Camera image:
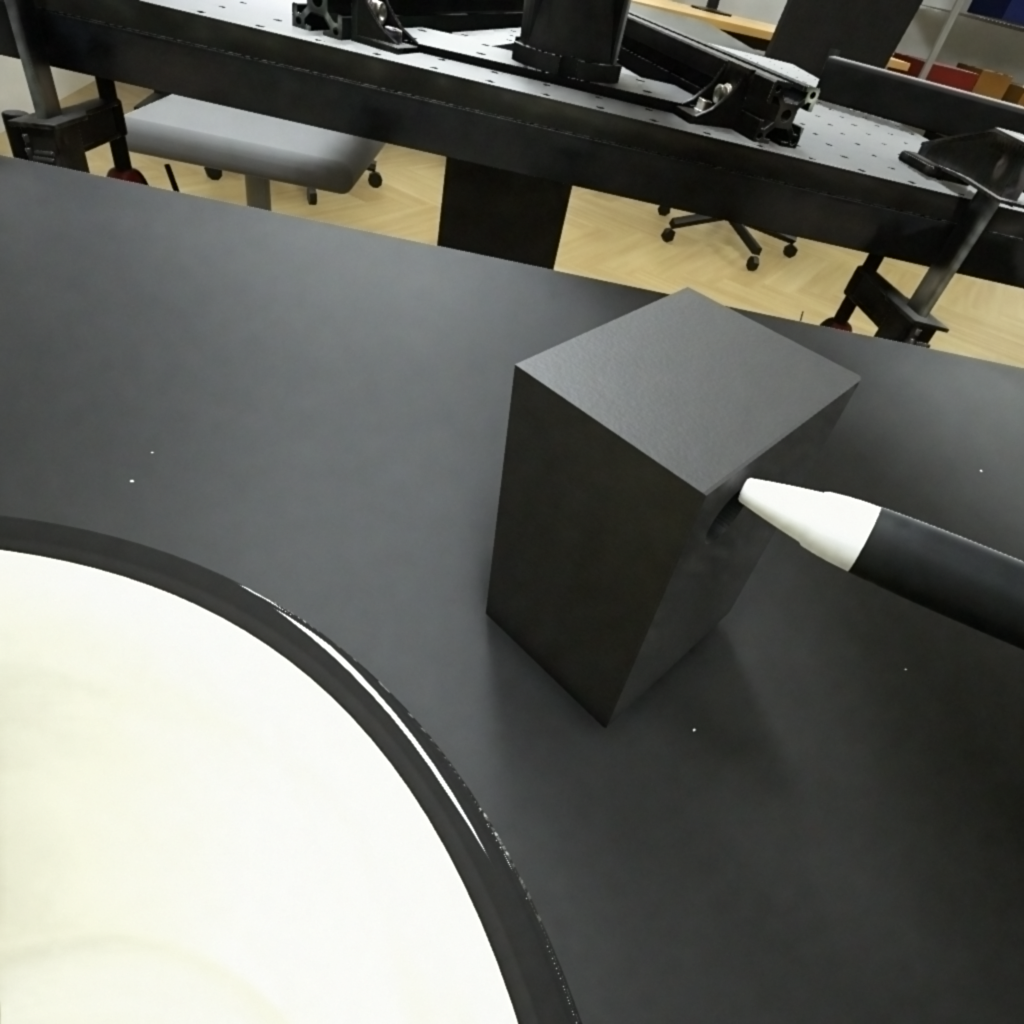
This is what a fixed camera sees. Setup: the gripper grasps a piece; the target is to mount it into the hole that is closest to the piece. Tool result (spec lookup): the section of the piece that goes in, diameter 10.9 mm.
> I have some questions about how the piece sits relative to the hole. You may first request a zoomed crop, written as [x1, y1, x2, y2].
[580, 340, 1000, 760]
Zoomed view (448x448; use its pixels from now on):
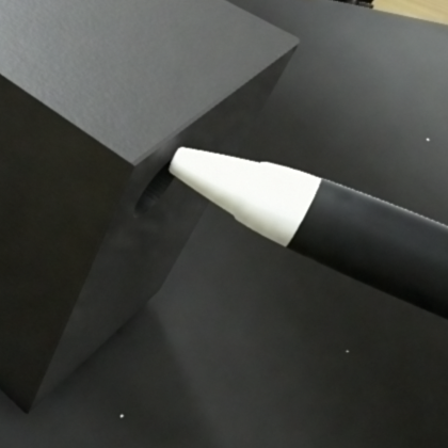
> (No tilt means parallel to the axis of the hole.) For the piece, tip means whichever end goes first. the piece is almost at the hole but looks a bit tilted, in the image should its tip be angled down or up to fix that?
its tip should be angled up.
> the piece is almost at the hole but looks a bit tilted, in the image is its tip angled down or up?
its tip is angled down.
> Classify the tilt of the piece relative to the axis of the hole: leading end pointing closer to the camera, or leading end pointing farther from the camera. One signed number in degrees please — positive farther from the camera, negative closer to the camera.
-7
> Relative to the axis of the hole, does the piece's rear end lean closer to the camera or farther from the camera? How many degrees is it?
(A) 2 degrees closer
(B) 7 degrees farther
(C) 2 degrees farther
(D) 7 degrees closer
B
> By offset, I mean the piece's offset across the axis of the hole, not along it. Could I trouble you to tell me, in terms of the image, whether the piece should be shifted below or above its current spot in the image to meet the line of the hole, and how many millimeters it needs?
Below, 4.8 mm
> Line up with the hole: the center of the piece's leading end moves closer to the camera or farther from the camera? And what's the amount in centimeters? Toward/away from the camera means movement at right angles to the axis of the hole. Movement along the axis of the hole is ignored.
Farther, 0.82 cm
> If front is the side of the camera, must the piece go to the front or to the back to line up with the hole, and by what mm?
To the back, 8.2 mm.
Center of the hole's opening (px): (157, 186)
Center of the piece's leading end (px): (174, 159)
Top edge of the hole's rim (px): (181, 155)
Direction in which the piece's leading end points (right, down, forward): [-0.83, -0.41, 0.38]
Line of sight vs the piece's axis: 84 degrees
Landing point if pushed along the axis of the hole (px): (166, 154)
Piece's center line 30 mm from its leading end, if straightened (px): (372, 290)
